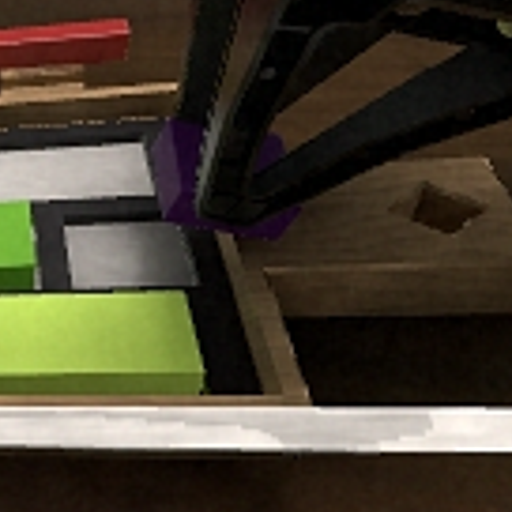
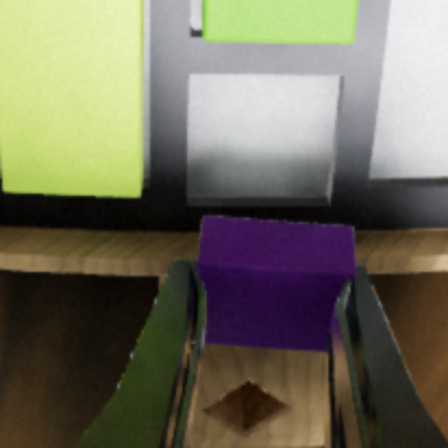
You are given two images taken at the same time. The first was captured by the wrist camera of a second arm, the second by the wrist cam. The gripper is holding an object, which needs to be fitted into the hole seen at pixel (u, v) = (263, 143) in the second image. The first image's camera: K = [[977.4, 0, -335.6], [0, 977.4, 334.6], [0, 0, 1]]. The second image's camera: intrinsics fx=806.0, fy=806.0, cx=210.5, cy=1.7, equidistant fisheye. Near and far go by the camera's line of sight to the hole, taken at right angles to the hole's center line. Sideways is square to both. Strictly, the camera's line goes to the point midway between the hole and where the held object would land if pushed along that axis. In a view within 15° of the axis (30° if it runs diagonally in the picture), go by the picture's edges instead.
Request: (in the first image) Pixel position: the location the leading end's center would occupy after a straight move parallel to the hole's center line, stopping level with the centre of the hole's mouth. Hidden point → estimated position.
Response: (201, 242)
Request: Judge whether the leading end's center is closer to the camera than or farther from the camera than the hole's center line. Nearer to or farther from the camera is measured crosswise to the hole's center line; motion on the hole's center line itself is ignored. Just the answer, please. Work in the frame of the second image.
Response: Farther
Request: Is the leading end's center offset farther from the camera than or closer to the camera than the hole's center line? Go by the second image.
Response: Farther
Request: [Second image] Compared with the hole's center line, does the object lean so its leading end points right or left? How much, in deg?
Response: Right, 9°
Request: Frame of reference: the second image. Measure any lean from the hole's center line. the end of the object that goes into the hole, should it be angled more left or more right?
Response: left
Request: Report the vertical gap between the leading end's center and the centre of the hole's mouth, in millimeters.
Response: 15.8 mm
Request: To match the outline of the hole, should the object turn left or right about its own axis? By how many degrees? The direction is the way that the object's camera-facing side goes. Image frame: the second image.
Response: Left, 1°
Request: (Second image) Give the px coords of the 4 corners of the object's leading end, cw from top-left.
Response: (202, 212), (354, 224), (331, 307), (197, 297)
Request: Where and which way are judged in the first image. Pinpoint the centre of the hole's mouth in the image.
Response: (127, 248)
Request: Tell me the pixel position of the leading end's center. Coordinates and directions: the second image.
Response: (271, 264)
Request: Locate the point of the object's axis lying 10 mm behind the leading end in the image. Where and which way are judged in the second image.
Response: (269, 307)
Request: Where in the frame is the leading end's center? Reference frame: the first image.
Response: (211, 194)
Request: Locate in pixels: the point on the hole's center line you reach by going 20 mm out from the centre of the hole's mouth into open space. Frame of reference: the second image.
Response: (273, 199)
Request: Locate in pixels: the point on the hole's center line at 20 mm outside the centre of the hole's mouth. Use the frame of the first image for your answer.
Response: (136, 188)
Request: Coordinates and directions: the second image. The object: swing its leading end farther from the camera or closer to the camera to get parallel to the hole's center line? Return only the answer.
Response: Farther
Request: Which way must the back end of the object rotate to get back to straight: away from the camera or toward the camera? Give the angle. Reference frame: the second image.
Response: Toward the camera, 15°
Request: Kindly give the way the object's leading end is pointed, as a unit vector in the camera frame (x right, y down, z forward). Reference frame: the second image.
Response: [0.08, -0.57, 0.82]
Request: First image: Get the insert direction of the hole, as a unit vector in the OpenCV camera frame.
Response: [0.21, 0.70, 0.68]
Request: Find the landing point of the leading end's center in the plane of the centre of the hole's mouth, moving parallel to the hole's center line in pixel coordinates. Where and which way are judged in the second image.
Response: (264, 217)
